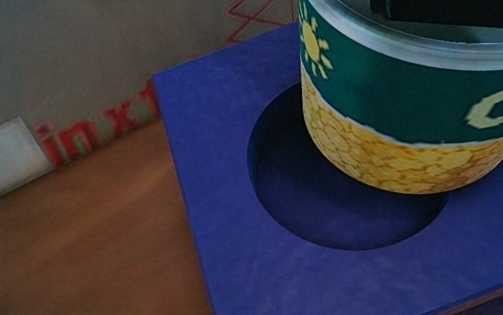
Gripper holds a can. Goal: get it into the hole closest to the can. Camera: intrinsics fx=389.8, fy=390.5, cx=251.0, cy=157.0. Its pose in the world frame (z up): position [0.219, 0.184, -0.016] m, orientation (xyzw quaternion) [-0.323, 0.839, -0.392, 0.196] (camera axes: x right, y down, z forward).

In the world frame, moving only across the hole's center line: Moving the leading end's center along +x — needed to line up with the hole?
Yes
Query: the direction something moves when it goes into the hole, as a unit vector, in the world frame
[0.18, -0.33, -0.92]
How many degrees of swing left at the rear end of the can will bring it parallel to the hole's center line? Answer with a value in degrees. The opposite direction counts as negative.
2
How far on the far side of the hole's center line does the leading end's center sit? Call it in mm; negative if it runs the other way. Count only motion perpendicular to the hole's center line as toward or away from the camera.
17
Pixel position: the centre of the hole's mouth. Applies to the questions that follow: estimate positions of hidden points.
[346, 149]
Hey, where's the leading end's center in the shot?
[403, 103]
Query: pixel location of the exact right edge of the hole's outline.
[458, 167]
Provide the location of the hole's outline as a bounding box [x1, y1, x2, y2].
[247, 71, 458, 249]
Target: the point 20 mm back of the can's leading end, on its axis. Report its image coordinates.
[417, 59]
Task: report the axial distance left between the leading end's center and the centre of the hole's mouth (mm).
6
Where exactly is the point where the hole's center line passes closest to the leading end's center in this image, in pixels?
[347, 140]
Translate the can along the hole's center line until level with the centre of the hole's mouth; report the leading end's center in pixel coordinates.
[400, 113]
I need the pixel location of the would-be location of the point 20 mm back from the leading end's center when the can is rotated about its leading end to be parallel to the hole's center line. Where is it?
[415, 59]
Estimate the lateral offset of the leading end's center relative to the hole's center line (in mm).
23
